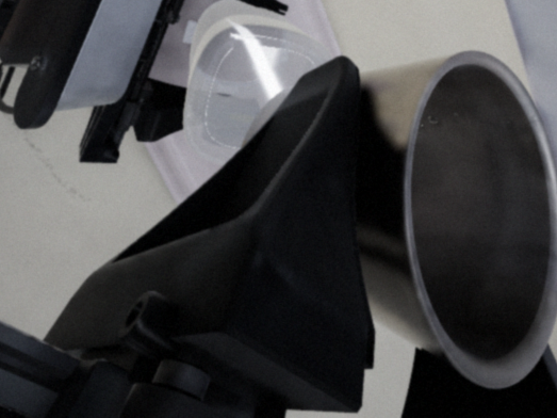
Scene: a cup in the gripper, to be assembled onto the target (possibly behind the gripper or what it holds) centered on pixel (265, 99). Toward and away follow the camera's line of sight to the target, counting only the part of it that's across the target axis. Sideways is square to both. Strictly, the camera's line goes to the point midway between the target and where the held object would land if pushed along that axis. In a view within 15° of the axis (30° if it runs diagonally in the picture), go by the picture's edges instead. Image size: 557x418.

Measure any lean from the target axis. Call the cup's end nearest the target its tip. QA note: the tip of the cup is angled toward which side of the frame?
Left

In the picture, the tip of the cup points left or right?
left

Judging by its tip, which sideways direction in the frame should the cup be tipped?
Right

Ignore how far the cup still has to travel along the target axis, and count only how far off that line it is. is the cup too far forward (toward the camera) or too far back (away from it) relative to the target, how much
too far back, 29.1 mm

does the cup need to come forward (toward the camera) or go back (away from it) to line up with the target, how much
forward, 29.1 mm

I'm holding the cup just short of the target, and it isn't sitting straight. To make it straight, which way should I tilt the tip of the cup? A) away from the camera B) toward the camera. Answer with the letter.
B

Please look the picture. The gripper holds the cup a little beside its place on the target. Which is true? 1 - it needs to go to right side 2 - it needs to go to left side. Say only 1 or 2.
2

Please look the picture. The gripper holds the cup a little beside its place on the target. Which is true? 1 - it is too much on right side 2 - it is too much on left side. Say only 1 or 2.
1

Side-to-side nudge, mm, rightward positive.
-6.8 mm
